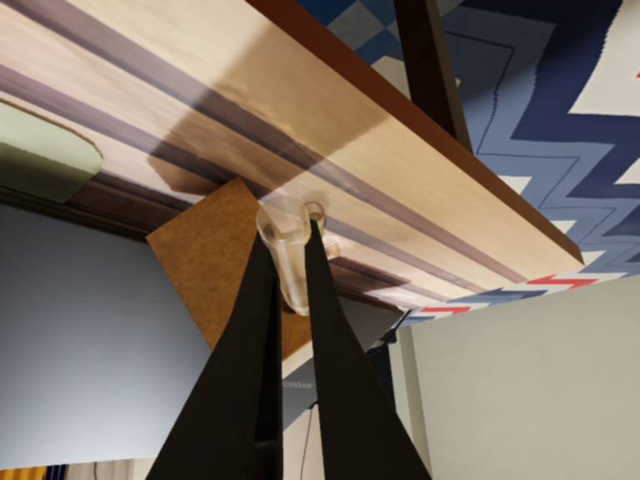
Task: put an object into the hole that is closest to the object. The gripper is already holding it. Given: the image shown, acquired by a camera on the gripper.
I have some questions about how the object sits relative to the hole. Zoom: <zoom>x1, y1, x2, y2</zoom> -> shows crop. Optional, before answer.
<zoom>240, 250, 370, 380</zoom>
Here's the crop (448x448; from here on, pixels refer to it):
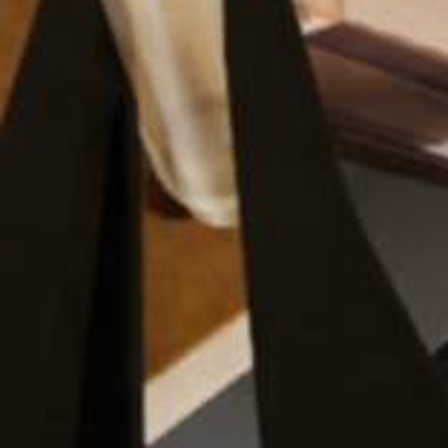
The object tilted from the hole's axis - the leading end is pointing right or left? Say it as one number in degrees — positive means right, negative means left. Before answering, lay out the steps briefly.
Leading end at (225, 184)
30 mm back along its center line: (200, 83)
If it were straight, that would be at (178, 107)
The difference has a component of 21.6 px right
At about 9.98 px/mm, that's 21.6 / 9.98 = 2.2 mm
Its tail end leans asin(2.2 / 30) = 4° that way, so its leading end points left
So: -4
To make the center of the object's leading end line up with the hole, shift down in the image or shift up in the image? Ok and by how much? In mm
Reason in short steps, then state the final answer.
Leading end at (225, 184), hole at (182, 161)
Gap along the axis ≈ 9.2 mm
Pushed straight in, it lands at (236, 202)
Its miss has a component of 43.2 px down in the image
Scale that way ≈ 7.89 px/mm
Offset = 43.2 / 7.89 = 5.5 mm
So: 5.5 mm up
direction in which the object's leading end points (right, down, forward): [0.05, 0.47, 0.88]
